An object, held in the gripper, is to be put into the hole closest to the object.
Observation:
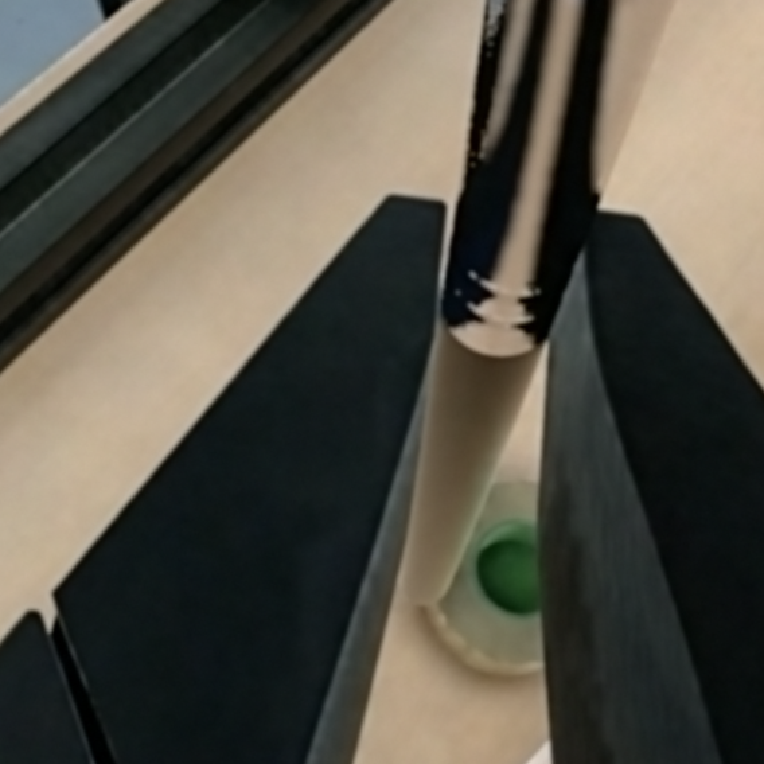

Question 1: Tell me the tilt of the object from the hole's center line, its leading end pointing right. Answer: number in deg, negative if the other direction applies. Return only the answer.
0

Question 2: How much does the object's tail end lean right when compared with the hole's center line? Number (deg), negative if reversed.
0

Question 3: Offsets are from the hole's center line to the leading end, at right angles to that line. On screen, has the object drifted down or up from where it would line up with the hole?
Down

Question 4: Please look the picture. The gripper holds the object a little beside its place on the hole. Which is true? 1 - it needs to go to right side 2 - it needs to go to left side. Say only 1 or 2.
1

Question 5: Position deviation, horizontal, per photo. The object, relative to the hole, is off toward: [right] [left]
Left

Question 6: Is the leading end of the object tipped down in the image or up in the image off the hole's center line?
Down

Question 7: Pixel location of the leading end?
[422, 581]

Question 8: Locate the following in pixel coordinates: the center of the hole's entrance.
[520, 568]

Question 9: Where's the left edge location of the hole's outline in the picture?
[475, 567]

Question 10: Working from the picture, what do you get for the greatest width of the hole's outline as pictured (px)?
91

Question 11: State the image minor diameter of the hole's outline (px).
87

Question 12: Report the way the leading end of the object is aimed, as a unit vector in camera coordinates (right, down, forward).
[-0.11, 0.47, 0.88]

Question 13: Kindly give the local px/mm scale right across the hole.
7.2

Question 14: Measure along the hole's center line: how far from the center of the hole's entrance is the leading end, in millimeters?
Unclear from nearly end-on: roughly 0 to 9 mm. A side view would settle it.

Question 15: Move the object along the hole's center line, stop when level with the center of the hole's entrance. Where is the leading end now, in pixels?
[420, 586]

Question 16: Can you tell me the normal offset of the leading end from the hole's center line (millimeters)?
13.9
